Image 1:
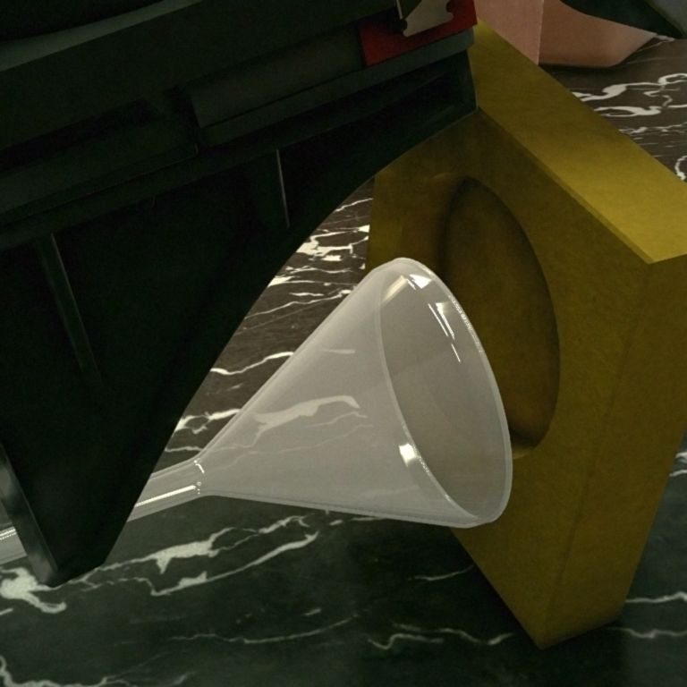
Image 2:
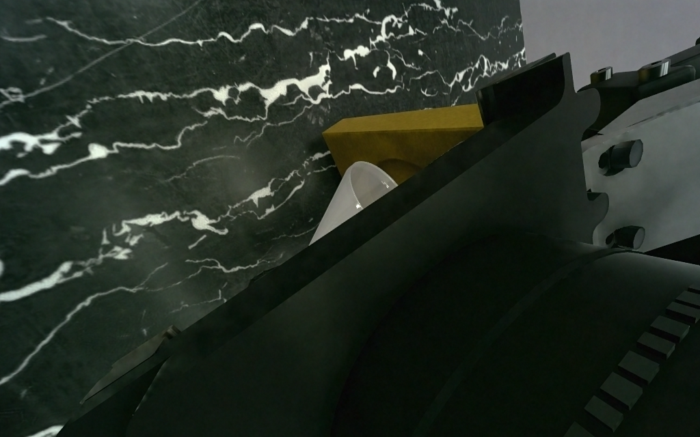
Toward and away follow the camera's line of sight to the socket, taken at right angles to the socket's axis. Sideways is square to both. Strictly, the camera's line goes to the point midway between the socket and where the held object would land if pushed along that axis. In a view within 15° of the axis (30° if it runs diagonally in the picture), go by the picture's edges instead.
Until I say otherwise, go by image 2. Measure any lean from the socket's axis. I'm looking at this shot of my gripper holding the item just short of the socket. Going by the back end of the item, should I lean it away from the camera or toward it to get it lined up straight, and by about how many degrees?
Toward the camera, 4°
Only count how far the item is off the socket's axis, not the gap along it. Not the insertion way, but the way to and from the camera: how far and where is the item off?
13.3 mm too far from the camera
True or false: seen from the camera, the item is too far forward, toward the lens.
False
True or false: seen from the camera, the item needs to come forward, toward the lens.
True
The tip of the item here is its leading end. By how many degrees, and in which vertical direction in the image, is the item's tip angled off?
6° down
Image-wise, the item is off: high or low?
High
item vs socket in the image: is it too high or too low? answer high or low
high
